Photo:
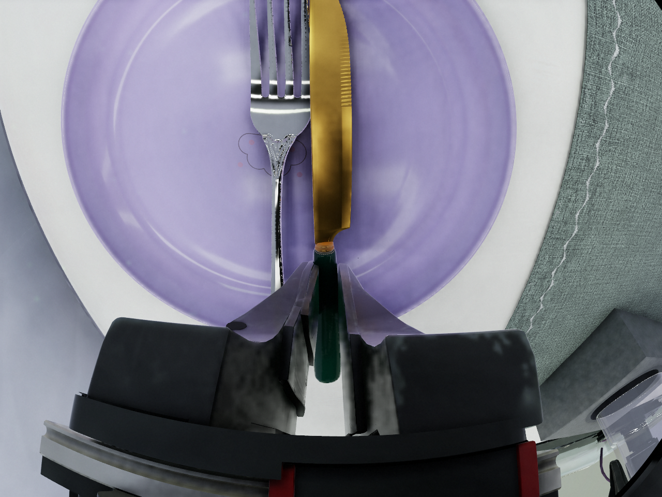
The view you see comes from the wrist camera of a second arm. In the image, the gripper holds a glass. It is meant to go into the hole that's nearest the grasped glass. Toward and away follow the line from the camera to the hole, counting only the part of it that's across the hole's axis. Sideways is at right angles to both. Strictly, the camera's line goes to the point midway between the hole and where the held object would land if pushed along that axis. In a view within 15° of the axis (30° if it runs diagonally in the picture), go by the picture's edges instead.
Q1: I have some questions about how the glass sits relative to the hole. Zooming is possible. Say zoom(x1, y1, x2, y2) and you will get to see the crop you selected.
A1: zoom(542, 340, 662, 460)
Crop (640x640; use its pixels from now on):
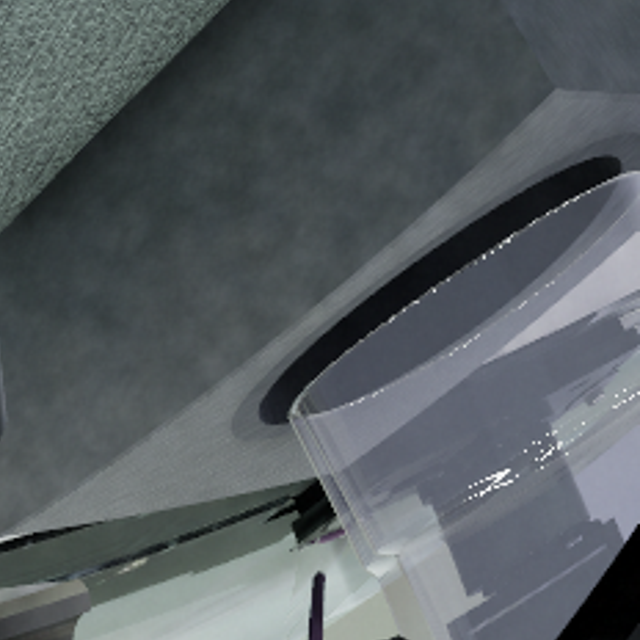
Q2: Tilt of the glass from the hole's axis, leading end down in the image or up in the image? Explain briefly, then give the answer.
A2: Leading end at (473, 303)
30 mm back along its center line: (529, 439)
If it were straight, that would be at (534, 435)
The difference has a component of 5.7 px down in the image
At about 5.49 px/mm, that's 5.7 / 5.49 = 1.0 mm
Its rear end leans asin(1.0 / 30) = 2° that way, so its leading end points up in the image
Final answer: Up
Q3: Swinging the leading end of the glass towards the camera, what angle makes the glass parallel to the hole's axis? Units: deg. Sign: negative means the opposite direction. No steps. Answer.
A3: -3
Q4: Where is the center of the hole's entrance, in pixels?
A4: (445, 300)
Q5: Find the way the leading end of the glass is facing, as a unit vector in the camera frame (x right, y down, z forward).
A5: [0.01, -0.62, 0.78]
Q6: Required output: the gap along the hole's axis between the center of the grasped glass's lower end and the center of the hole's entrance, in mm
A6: 3.4 mm
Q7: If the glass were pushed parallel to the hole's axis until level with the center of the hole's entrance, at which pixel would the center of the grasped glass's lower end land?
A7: (465, 288)
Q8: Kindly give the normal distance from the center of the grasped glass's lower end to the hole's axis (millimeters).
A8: 4.9 mm
